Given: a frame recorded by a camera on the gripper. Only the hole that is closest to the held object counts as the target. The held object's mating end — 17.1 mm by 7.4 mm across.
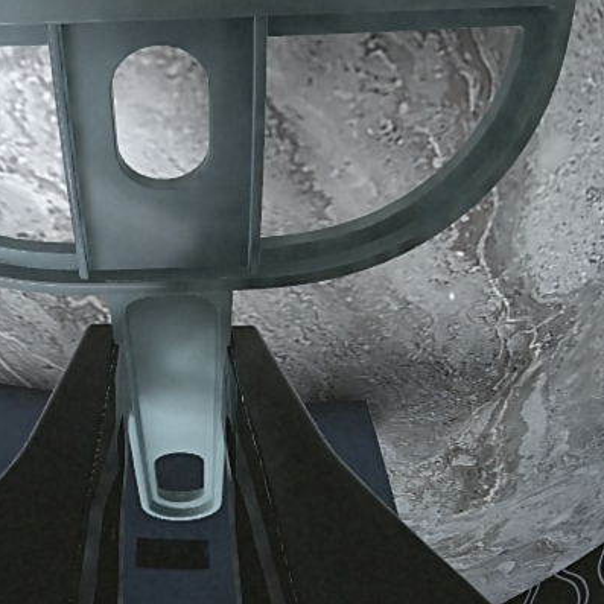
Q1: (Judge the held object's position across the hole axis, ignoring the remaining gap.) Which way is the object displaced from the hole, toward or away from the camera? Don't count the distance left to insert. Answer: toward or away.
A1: toward
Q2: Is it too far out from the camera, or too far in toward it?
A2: Too far in toward the camera, 2 mm.
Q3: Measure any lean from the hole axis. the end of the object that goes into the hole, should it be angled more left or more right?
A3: left
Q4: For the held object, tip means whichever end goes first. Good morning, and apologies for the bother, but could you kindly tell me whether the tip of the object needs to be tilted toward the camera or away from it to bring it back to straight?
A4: Toward
